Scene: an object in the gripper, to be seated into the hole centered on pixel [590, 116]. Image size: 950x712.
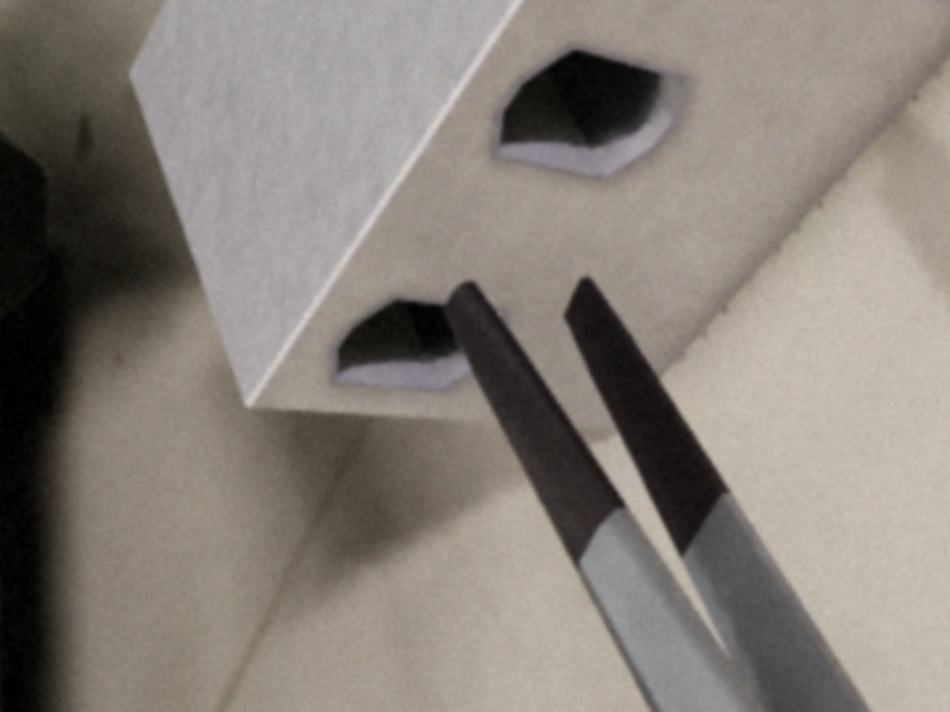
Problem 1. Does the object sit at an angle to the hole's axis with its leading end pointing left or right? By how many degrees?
Left, 4°
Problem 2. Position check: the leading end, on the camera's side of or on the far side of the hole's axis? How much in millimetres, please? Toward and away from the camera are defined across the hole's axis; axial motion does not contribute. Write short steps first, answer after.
Leading end at (520,298), hole at (590,116)
Gap along the axis ≈ 12.6 mm
Pushed straight in, it lands at (475,206)
Its miss has a component of 26.0 px away from the camera
Scale that way ≈ 6.32 px/mm
Offset = 26.0 / 6.32 = 4.1 mm
Final answer: Far side, 4.1 mm
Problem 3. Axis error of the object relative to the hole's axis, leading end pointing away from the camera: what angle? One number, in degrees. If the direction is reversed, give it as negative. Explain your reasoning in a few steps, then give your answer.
If it were straight, the object would be seen about 56° from end-on
It's seen about 52° from end-on
Its back end leans 56 - 52 = 4° towards the camera, so its leading end points away from the camera
Final answer: 4
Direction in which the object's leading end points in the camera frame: [-0.43, -0.73, 0.53]
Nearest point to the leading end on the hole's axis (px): (641,207)
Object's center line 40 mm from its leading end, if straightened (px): (688,648)
